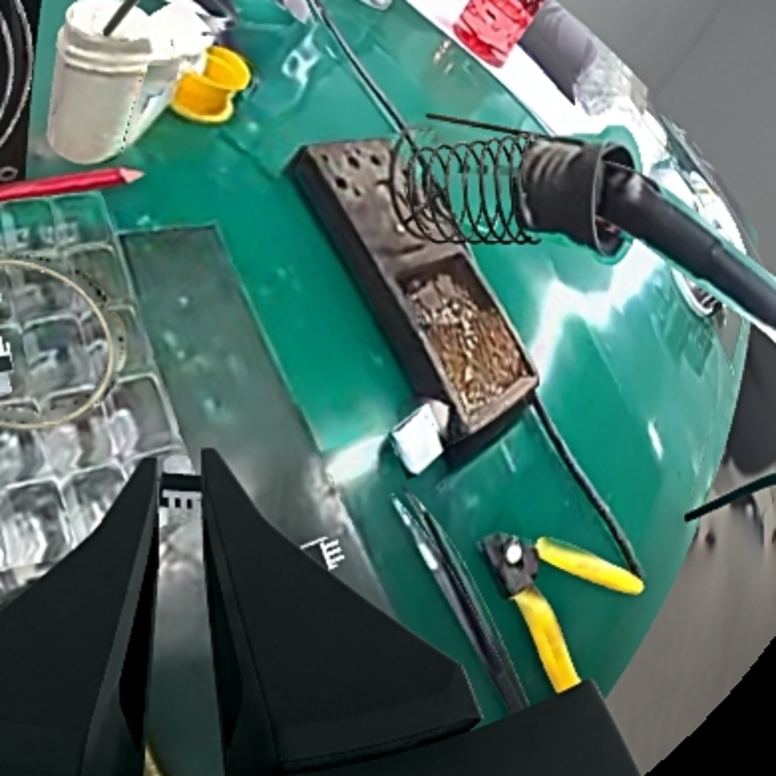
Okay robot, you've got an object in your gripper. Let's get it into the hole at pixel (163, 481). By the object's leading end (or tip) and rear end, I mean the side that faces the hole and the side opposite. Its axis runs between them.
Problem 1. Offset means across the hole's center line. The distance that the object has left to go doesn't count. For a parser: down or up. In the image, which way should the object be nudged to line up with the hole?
up

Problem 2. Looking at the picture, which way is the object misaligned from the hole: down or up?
Down

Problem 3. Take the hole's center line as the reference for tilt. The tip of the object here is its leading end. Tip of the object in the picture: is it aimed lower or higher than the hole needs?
lower

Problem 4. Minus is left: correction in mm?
3.8 mm

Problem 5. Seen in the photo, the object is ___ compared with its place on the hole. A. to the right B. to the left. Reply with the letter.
B
